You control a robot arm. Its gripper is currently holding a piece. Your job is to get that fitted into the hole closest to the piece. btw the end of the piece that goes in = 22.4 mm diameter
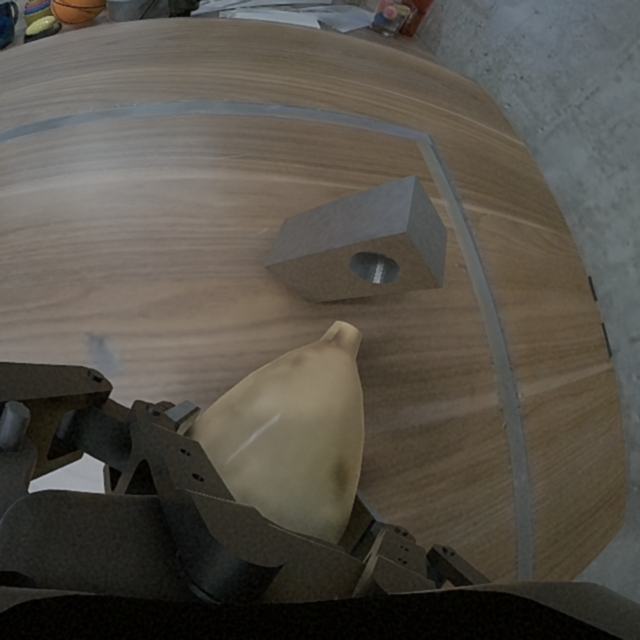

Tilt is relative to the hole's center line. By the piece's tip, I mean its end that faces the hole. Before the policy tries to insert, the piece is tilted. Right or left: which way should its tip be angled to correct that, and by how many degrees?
Left, 11.9 degrees

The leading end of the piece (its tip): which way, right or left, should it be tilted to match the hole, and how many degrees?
Left, 11.9°

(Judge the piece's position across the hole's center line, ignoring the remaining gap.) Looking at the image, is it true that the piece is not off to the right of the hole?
Yes

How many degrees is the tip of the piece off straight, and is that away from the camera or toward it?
5.0°, toward the camera

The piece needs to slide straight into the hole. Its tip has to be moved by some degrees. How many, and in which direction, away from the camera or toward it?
5.0 degrees, away from the camera.

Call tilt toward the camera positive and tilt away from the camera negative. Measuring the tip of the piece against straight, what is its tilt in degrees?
+5.0°
